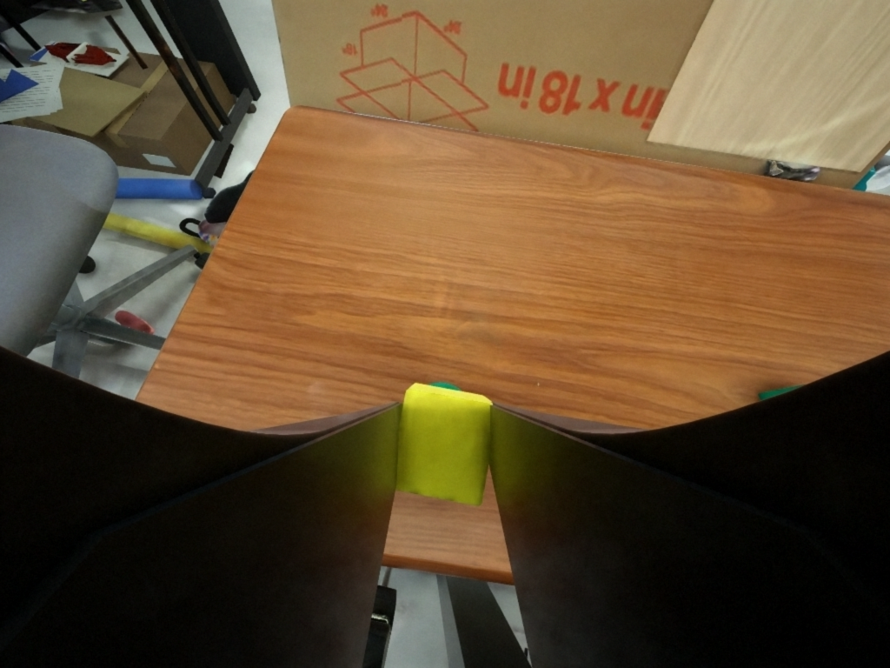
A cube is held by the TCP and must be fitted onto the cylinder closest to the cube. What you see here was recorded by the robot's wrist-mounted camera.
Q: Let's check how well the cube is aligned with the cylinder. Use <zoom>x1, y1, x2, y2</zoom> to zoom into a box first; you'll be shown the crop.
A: <zoom>370, 360, 540, 530</zoom>
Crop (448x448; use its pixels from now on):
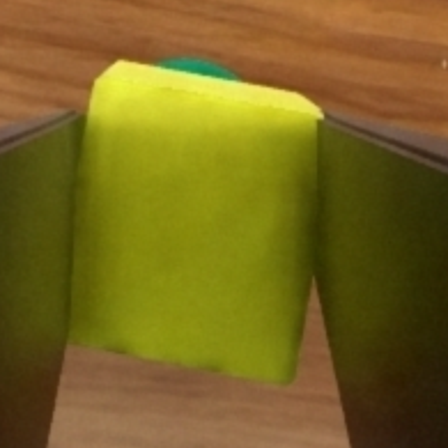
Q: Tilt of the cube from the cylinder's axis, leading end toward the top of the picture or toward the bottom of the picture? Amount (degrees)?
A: 17° up
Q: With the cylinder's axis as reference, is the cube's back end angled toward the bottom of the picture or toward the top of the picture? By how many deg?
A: 17° down
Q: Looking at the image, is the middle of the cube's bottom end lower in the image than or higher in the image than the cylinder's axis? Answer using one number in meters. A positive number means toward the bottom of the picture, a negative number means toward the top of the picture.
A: 0.0046
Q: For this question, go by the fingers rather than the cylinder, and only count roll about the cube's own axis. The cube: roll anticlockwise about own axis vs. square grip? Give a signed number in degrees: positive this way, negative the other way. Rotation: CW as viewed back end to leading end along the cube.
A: -11
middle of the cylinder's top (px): (184, 149)
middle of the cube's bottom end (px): (190, 176)
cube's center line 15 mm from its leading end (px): (190, 201)
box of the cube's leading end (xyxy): [74, 57, 303, 299]
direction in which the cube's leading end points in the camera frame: [-0.01, 0.09, 1.00]
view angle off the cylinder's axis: 7°
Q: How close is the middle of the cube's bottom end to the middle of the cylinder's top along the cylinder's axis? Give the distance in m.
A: Hard to tell from nearly end-on: probably 0.0000 to 0.0090 m. A look from the side would help.
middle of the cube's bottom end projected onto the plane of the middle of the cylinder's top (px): (188, 180)
